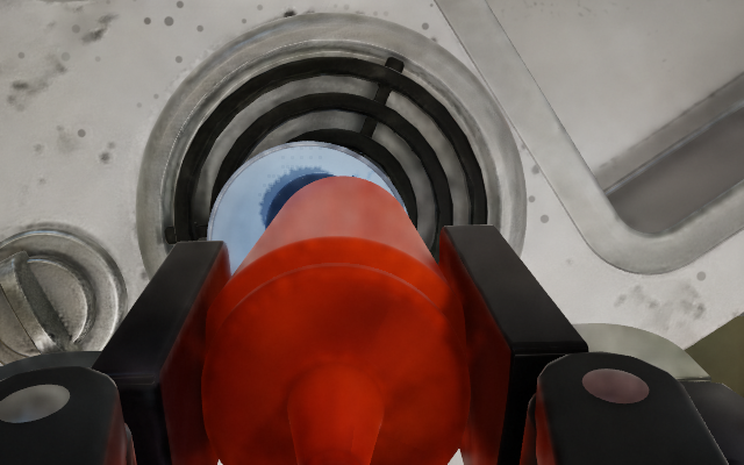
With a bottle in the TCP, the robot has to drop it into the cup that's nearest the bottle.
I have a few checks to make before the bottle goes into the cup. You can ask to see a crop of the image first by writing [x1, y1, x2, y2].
[170, 55, 580, 465]
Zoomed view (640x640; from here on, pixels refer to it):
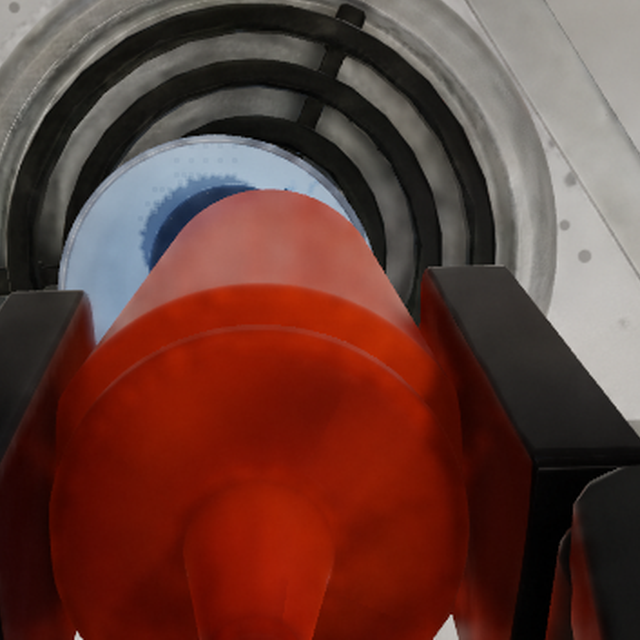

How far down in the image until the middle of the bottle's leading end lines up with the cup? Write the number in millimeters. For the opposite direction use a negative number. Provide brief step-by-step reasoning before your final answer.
Leading end at (270, 299), cup at (219, 296)
Gap along the axis ≈ 1.8 mm
Pushed straight in, it lands at (270, 298)
Its miss has a component of 2.1 px down in the image
Scale that way ≈ 6.61 px/mm
Offset = 2.1 / 6.61 = 0.3 mm
=> -0.3

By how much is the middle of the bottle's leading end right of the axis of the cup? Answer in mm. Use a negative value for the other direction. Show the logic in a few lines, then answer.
Leading end at (270, 299), cup at (219, 296)
Gap along the axis ≈ 1.8 mm
Pushed straight in, it lands at (270, 298)
Its miss has a component of 51.0 px right
Scale that way ≈ 6.66 px/mm
Offset = 51.0 / 6.66 = 7.7 mm
=> +7.7

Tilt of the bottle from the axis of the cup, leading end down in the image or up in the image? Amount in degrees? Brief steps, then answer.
Leading end at (270, 299)
50 mm back along its center line: (266, 391)
If it were straight, that would be at (263, 357)
The difference has a component of 35.1 px down in the image
At about 9.57 px/mm, that's 35.1 / 9.57 = 3.7 mm
Its tail end leans asin(3.7 / 50) = 4° that way, so its leading end points up in the image
=> up, 4°

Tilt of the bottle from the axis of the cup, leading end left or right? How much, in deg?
0°

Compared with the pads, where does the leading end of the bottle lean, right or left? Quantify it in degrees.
right, 1°

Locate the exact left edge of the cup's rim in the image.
(64, 296)

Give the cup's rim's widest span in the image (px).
307 px

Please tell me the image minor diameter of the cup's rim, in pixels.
300 px

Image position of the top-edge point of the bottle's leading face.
(269, 188)

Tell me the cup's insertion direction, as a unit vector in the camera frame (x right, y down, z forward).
[-0.03, -0.10, 0.99]

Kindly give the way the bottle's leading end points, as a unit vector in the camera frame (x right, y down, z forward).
[-0.03, -0.17, 0.98]

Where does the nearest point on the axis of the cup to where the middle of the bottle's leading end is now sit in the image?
(218, 297)
